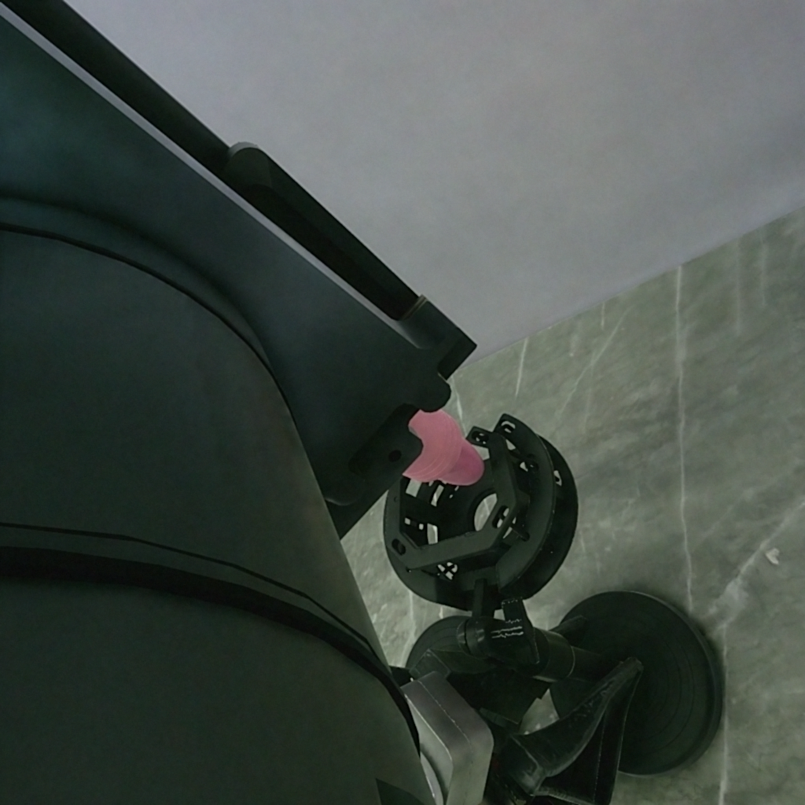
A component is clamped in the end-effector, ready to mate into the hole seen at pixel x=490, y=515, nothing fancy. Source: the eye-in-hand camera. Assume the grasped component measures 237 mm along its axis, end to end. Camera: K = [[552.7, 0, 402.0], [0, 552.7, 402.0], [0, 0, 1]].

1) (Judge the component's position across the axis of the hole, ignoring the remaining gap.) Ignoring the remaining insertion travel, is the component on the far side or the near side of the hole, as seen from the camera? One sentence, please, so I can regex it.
It is on the near side.
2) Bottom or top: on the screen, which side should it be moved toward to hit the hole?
bottom
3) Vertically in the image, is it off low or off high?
High
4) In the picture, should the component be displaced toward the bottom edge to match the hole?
Yes
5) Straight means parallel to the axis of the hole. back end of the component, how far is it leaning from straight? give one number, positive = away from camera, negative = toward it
-7°
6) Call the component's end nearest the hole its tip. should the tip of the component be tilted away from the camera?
no
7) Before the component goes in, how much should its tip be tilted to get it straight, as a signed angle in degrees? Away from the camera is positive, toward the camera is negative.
-7°
